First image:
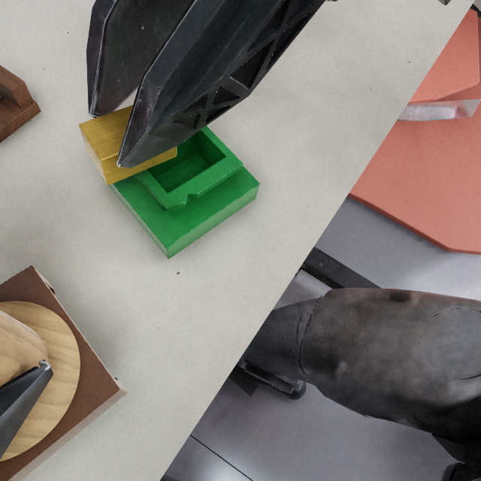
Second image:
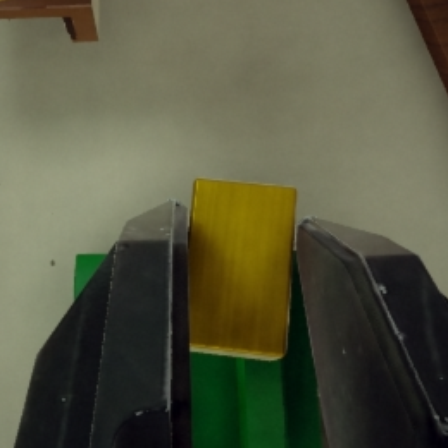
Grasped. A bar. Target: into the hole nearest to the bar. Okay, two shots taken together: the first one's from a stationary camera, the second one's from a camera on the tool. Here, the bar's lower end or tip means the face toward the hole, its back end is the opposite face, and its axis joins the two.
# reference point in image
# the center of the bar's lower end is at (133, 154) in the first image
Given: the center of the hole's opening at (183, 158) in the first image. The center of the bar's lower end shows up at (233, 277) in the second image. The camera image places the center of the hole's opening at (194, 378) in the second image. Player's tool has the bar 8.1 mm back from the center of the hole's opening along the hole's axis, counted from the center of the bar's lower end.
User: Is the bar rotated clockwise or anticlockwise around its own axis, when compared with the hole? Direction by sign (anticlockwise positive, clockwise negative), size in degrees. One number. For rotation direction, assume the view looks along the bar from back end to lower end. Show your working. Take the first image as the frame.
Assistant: Across its lower end, its midline runs from (97, 168) to (166, 140)
Matched to the hole, that would run from (99, 172) to (164, 137)
So it's rolled about 8° clockwise
Answer: -8
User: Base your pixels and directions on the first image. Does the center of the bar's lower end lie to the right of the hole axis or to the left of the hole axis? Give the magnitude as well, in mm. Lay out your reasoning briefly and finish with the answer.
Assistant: Lower end at (133, 154), hole at (183, 158)
Gap along the axis ≈ 8.1 mm
Pushed straight in, it lands at (135, 167)
Its miss has a component of 48.4 px to the left
Scale that way ≈ 2.77 px/mm
Offset = 48.4 / 2.77 = 17.5 mm
Answer: Left, 17.5 mm
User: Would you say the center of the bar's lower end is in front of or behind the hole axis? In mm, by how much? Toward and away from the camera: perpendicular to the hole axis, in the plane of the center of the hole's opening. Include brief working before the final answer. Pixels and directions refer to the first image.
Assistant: Lower end at (133, 154), hole at (183, 158)
Gap along the axis ≈ 8.1 mm
Pushed straight in, it lands at (135, 167)
Its miss has a component of 5.7 px toward the viewer
Scale that way ≈ 2.26 px/mm
Offset = 5.7 / 2.26 = 2.5 mm
Answer: In front, 2.5 mm
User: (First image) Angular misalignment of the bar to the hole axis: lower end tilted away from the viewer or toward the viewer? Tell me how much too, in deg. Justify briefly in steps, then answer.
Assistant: Lower end at (133, 154)
10 mm back along its center line: (130, 135)
If it were straight, that would be at (129, 135)
The difference has a component of 0.2 px toward the viewer
At about 2.49 px/mm, that's 0.2 / 2.49 = 0.1 mm
Its back end leans asin(0.1 / 10) = 1° that way, so its lower end points away from the viewer
Answer: Away, 1 degree
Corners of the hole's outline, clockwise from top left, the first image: (138, 160), (198, 126), (227, 156), (167, 194)
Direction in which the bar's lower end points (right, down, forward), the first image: [-0.15, 0.41, 0.90]
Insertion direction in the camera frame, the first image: [-0.12, 0.42, 0.90]
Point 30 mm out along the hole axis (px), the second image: (200, 372)
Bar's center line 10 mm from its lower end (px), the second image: (236, 267)
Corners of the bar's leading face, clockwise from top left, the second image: (193, 198), (286, 207), (275, 361), (177, 349)
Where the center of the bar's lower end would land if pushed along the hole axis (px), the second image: (229, 284)
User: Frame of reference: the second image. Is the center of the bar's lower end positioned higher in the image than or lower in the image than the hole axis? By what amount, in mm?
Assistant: Higher, 16.4 mm
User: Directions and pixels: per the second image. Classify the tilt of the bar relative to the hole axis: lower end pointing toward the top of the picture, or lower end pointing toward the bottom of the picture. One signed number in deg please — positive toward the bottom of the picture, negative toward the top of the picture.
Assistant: -1
